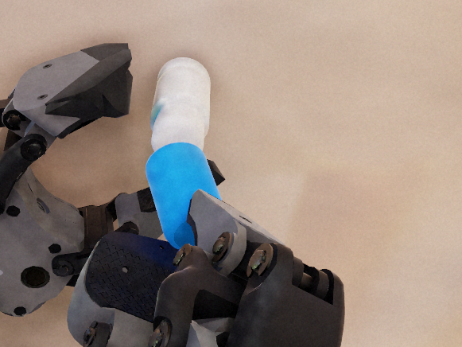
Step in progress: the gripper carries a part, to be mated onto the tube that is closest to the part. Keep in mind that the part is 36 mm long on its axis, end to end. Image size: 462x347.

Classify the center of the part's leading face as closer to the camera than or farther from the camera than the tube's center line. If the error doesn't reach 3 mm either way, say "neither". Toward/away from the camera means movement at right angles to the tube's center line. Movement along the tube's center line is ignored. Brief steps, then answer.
Leading end at [176, 165], tube at [177, 144]
Gap along the axis ≈ 13.5 mm
Pushed straight on, it lands at [177, 147]
Its miss has a component of 3.5 px farther from the camera
Scale that way ≈ 2.06 px/mm
Offset = 3.5 / 2.06 = 1.7 mm
=> neither
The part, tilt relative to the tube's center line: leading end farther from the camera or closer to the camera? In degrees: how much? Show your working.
Leading end at [176, 165]
20 mm back along its center line: [187, 201]
If it were straight, that would be at [172, 195]
The difference has a component of 5.6 px farther from the camera
At about 2.14 px/mm, that's 5.6 / 2.14 = 2.6 mm
Its rear end leans asin(2.6 / 20) = 7° that way, so its leading end points closer to the camera
=> closer, 7°
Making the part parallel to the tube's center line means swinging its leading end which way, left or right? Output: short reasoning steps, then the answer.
Leading end at [176, 165]
20 mm back along its center line: [187, 201]
If it were straight, that would be at [172, 195]
The difference has a component of 15.6 px right
At about 2.69 px/mm, that's 15.6 / 2.69 = 5.8 mm
Its rear end leans asin(5.8 / 20) = 17° that way, so its leading end points left
=> right
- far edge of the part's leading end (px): [172, 188]
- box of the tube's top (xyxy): [151, 121, 203, 166]
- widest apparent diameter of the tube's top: 53 px
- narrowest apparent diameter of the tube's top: 45 px
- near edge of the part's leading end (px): [179, 141]
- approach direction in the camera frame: [-0.04, -0.64, 0.77]
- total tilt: 19°
